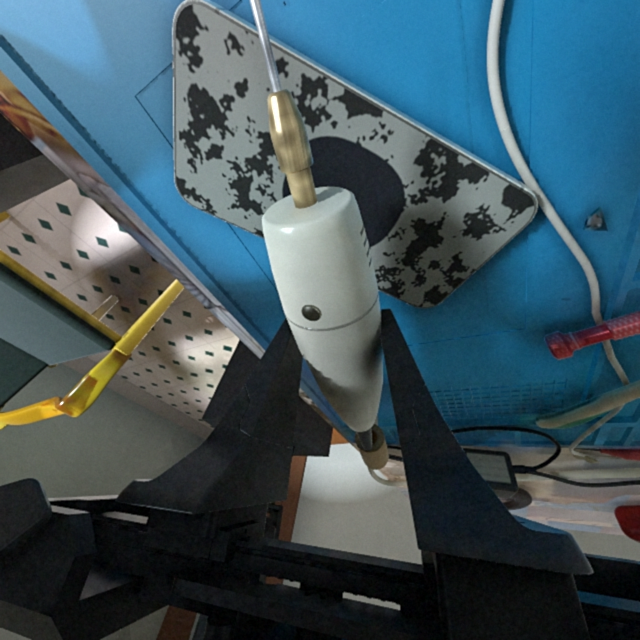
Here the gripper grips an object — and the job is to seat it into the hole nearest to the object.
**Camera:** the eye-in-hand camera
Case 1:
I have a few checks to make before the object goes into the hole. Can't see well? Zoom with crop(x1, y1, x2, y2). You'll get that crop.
crop(330, 380, 430, 480)
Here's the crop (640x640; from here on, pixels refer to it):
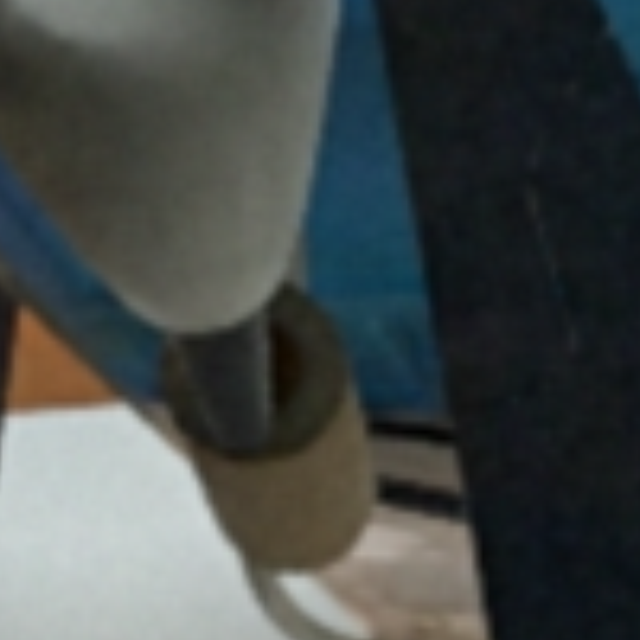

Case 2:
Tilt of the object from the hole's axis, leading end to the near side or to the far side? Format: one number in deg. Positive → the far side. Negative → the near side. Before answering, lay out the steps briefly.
Leading end at (241, 427)
50 mm back along its center line: (181, 191)
If it were straight, that would be at (169, 216)
The difference has a component of 20.0 px to the far side
At about 10.62 px/mm, that's 20.0 / 10.62 = 1.9 mm
Its rear end leans asin(1.9 / 50) = 2° that way, so its leading end points to the near side
Answer: -2

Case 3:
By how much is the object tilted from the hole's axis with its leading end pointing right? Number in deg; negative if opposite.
-2

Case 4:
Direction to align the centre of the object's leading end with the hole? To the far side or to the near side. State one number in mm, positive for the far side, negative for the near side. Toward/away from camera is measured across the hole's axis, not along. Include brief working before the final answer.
Leading end at (241, 427), hole at (252, 365)
Gap along the axis ≈ 2.1 mm
Pushed straight in, it lands at (243, 434)
Its miss has a component of 63.4 px to the near side
Scale that way ≈ 9.36 px/mm
Offset = 63.4 / 9.36 = 6.8 mm
Answer: 6.8

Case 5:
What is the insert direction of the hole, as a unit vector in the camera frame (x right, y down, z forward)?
[0.25, 0.69, 0.68]

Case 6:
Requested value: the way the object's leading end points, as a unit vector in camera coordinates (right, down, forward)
[0.22, 0.72, 0.65]

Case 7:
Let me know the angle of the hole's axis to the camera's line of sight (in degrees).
22

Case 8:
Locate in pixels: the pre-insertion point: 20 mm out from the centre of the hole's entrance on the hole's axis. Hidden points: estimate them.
(228, 289)
